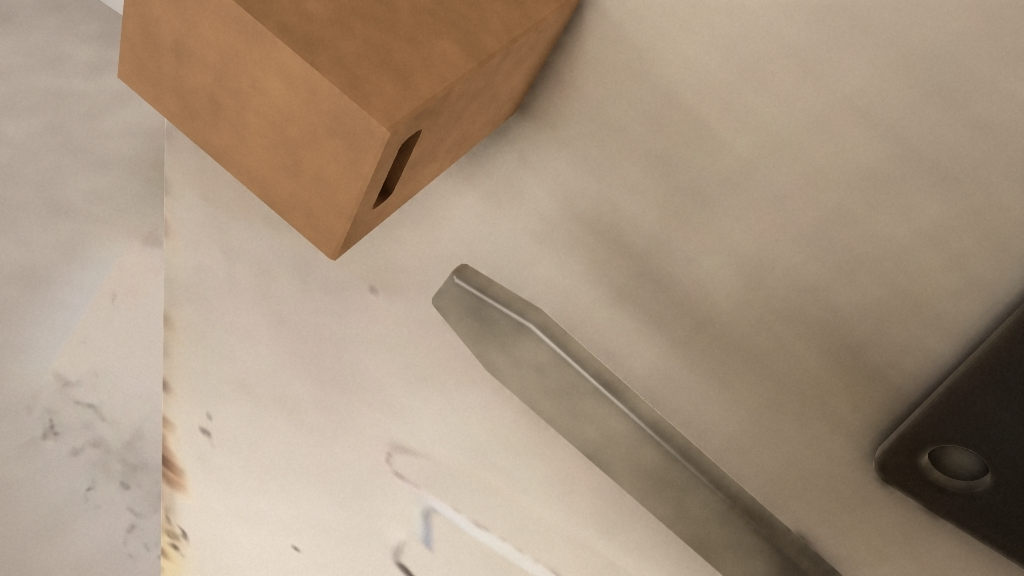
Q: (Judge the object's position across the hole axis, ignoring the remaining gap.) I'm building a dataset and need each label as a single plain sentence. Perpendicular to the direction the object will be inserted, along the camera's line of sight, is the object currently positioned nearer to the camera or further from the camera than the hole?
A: It is positioned further from the camera.
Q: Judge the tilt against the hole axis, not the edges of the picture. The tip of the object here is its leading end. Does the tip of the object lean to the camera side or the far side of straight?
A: It leans to the camera side, by 3.7°.
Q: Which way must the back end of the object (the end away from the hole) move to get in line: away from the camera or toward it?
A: Toward it
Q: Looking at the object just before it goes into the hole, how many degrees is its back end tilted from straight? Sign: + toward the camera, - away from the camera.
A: -3.7°
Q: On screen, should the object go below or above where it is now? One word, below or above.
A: above
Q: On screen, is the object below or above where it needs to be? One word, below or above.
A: below
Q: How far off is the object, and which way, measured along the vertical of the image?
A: 6.1 mm toward the bottom
